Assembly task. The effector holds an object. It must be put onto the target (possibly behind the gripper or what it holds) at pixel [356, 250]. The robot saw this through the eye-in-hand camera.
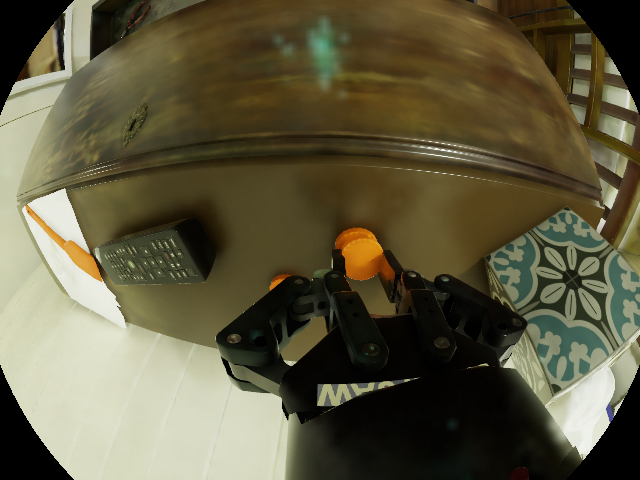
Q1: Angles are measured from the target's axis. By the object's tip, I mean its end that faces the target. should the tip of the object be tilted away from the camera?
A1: no
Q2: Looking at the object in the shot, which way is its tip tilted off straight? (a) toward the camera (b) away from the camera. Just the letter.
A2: b
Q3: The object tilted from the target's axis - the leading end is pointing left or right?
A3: Left
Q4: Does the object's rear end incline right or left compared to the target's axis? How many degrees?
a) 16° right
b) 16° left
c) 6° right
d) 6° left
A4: c
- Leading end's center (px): (360,256)
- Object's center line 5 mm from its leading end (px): (361,259)
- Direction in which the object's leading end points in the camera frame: [0.02, -0.33, 0.94]
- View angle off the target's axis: 37°
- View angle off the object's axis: 25°
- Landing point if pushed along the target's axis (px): (360,252)
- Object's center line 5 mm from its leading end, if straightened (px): (361,261)
